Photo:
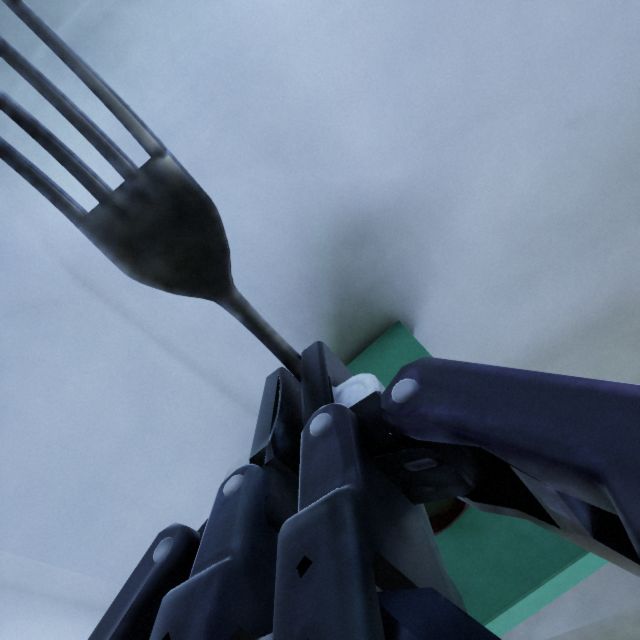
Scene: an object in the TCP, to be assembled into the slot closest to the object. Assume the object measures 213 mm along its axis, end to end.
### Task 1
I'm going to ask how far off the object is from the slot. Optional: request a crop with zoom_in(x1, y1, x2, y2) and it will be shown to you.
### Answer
zoom_in(390, 430, 520, 560)
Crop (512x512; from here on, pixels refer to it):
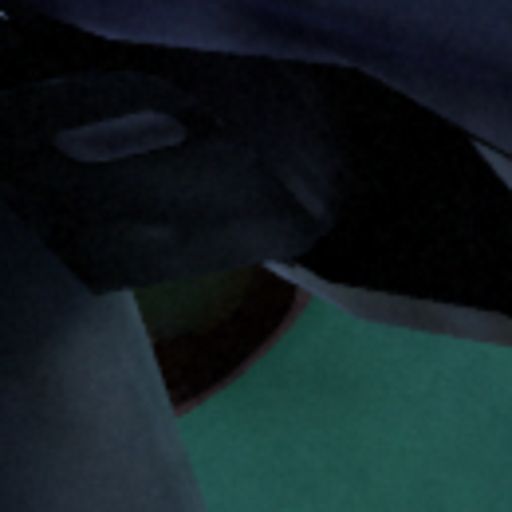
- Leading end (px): [222, 317]
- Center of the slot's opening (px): [208, 345]
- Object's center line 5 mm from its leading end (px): [201, 296]
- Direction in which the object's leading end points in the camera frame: [0.60, 0.66, 0.45]
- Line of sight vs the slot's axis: 29.2 degrees

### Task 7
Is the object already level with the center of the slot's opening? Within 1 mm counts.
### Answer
Yes
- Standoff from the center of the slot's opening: 0.8 mm
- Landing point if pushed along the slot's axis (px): [225, 319]
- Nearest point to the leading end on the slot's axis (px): [204, 343]

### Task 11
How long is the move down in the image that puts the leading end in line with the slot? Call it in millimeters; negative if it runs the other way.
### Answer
+2.0

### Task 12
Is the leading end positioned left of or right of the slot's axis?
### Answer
Right

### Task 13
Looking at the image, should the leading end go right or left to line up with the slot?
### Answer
Left

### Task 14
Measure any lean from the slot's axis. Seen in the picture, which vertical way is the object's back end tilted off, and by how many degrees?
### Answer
Up, 7.1°

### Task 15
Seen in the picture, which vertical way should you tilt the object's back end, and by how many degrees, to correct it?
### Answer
Down, 7.1°
